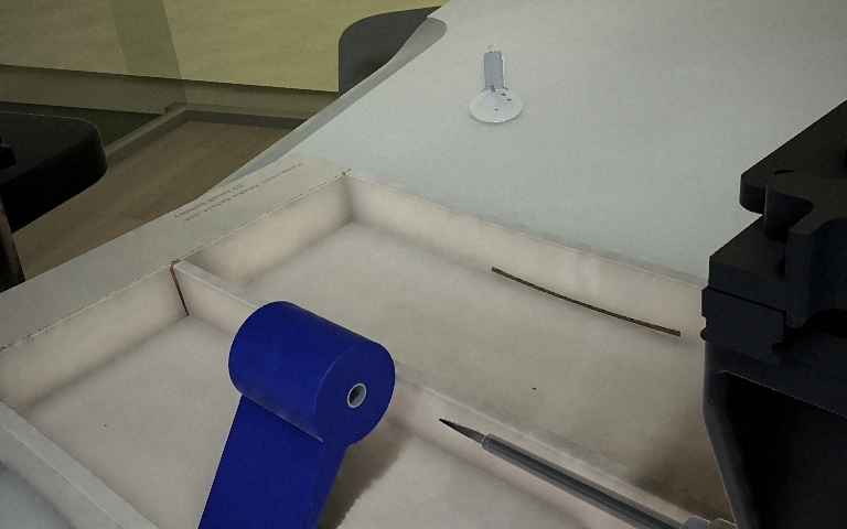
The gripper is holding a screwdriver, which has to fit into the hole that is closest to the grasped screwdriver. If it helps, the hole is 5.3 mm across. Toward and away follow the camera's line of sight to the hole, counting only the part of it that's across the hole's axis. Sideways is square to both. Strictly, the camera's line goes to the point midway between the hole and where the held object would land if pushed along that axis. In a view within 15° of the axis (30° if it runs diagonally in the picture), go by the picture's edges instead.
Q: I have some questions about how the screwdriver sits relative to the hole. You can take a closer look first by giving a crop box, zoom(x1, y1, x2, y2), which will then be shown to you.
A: zoom(310, 220, 580, 490)
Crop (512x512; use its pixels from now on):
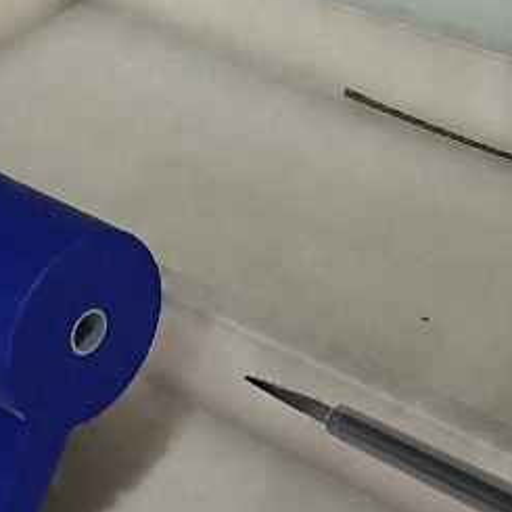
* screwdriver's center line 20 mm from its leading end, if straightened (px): (375,440)
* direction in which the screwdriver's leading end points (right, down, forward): [-0.70, -0.24, 0.68]
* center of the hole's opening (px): (88,331)
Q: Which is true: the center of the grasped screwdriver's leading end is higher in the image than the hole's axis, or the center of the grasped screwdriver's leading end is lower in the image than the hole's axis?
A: higher
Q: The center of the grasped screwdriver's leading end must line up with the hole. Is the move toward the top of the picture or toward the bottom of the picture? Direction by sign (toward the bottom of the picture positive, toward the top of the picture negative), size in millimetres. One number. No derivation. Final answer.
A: 4
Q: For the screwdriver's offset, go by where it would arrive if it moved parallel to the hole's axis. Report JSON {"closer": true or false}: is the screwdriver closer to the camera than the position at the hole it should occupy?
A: {"closer": false}
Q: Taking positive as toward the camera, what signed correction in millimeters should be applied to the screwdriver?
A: +9 mm
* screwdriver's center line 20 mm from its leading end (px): (370,436)
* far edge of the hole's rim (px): (100,337)
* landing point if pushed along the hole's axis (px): (141,321)
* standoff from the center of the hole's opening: 20 mm
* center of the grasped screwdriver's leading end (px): (251,377)
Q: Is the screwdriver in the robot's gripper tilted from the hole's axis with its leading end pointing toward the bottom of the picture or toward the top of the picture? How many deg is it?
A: 1° down
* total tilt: 4°
